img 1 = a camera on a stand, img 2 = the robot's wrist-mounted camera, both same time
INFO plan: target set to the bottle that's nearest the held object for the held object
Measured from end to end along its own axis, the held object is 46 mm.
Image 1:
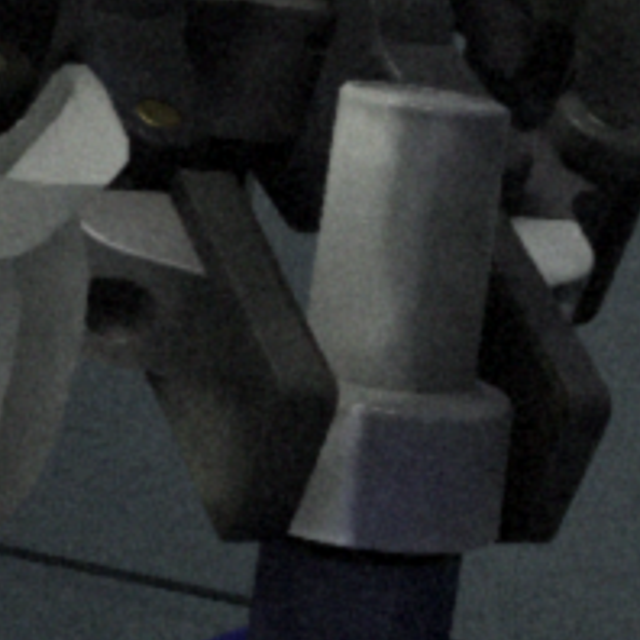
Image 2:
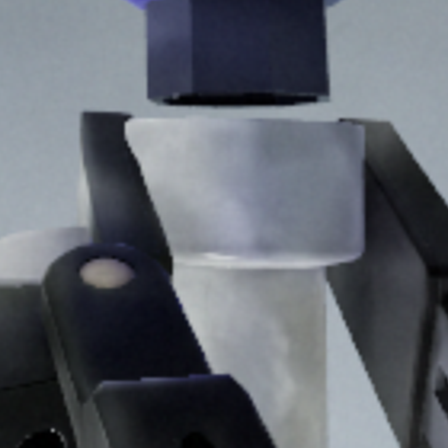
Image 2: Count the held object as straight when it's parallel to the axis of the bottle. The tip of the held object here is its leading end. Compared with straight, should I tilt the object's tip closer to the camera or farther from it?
Farther from the camera.
